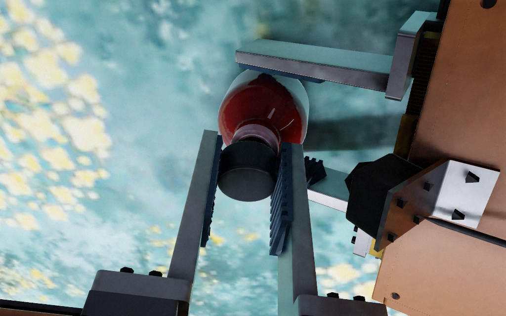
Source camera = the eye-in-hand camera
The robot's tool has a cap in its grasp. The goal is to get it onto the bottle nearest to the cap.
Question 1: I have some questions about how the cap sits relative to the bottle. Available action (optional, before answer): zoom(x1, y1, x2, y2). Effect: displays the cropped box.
zoom(200, 100, 310, 210)
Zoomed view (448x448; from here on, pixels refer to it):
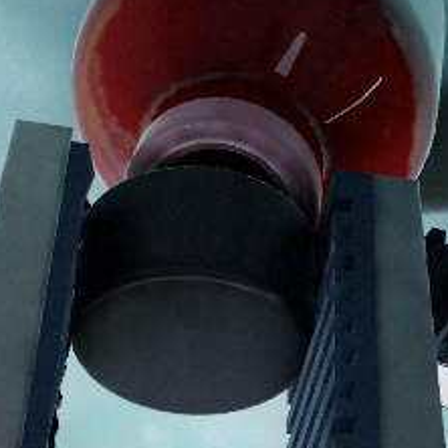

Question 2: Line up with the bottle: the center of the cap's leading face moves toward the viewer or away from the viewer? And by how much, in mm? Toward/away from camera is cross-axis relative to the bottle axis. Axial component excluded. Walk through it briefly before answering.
Leading end at [197, 247], bottle at [219, 209]
Gap along the axis ≈ 4.3 mm
Pushed straight on, it lands at [204, 226]
Its miss has a component of 20.7 px away from the viewer
Scale that way ≈ 7.58 px/mm
Offset = 20.7 / 7.58 = 2.7 mm
Answer: 2.7 mm toward

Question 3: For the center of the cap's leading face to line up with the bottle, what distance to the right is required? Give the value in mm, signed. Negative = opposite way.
+1.1

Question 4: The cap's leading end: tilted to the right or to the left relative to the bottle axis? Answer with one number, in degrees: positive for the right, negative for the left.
-10

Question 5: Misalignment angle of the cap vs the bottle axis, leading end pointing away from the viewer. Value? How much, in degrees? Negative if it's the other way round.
-14

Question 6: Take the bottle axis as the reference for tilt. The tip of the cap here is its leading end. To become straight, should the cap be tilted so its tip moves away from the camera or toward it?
It should be tilted so its tip moves away from the camera.
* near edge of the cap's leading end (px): [227, 168]
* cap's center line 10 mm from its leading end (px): [192, 319]
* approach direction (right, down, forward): [0.16, -0.53, 0.83]
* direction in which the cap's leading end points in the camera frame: [0.05, -0.75, 0.66]
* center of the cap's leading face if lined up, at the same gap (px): [213, 230]
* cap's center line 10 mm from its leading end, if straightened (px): [181, 299]
